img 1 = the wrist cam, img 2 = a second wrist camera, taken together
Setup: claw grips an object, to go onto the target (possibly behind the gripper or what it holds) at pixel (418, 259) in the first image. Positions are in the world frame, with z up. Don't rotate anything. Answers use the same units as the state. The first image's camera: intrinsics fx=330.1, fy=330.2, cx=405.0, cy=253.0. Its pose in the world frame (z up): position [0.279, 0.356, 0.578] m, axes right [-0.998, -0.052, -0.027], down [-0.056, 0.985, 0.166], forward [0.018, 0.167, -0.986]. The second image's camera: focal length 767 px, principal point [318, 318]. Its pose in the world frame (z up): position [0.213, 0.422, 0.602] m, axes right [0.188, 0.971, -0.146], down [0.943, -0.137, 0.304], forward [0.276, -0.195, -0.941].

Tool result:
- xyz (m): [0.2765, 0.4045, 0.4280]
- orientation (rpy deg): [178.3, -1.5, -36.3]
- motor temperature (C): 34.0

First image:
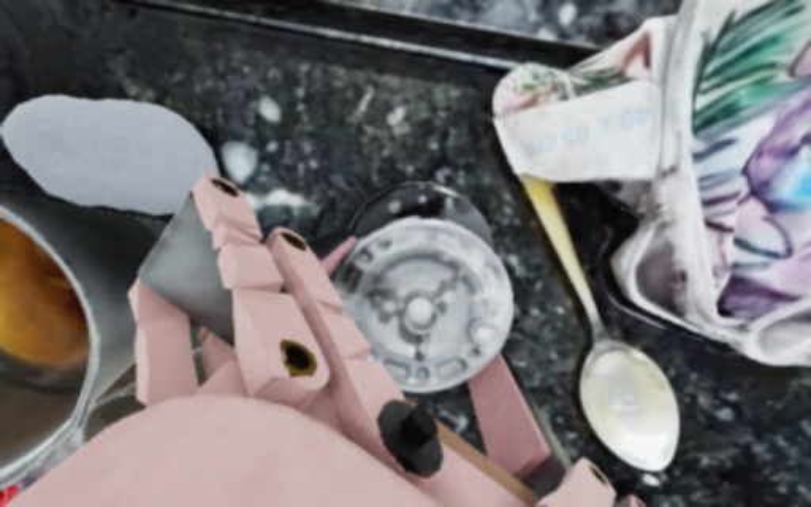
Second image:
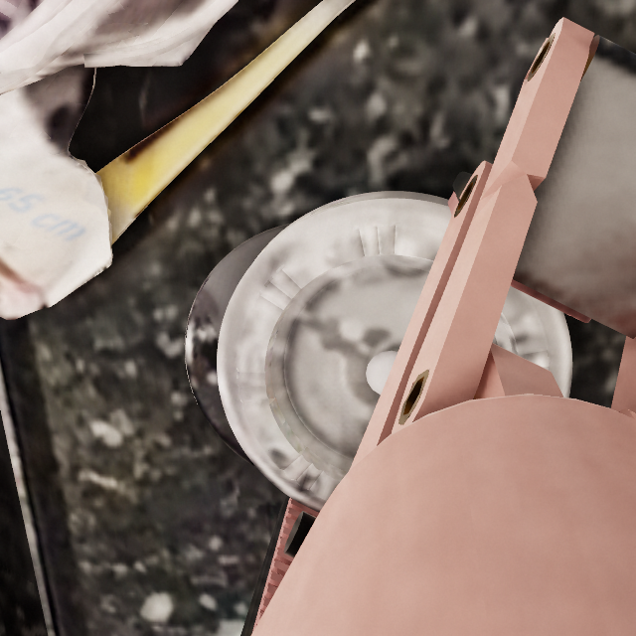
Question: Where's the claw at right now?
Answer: [0.2765, 0.4045, 0.4280]

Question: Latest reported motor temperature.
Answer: 34.0 C

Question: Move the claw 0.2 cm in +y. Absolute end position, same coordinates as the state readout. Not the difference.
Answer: [0.2765, 0.4065, 0.4280]
